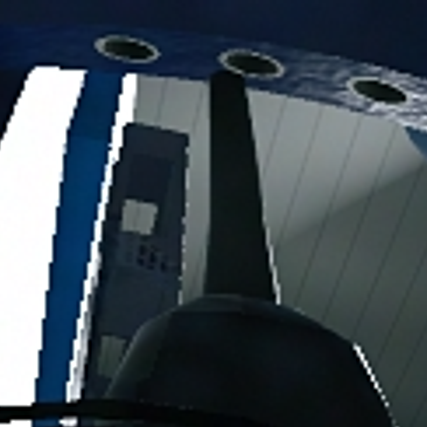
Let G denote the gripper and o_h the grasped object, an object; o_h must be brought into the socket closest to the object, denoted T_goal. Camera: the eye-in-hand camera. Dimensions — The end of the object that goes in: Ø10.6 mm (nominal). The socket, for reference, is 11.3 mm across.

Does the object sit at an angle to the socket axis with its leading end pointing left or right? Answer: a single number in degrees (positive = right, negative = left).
-10
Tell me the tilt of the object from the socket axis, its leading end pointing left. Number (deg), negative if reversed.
10
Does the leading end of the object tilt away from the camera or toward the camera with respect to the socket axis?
away
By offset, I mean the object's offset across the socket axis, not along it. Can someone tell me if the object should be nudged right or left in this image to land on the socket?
It should be nudged right.
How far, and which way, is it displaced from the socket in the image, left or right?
4.3 mm left
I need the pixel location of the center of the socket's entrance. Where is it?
[251, 64]
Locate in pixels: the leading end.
[226, 80]
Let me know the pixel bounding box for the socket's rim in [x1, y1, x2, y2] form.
[224, 53, 278, 75]
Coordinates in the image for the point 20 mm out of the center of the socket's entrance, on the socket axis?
[237, 140]
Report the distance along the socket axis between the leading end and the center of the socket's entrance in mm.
5.6 mm
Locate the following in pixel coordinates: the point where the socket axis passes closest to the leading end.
[247, 85]
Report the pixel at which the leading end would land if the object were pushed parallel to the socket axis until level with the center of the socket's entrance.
[230, 60]
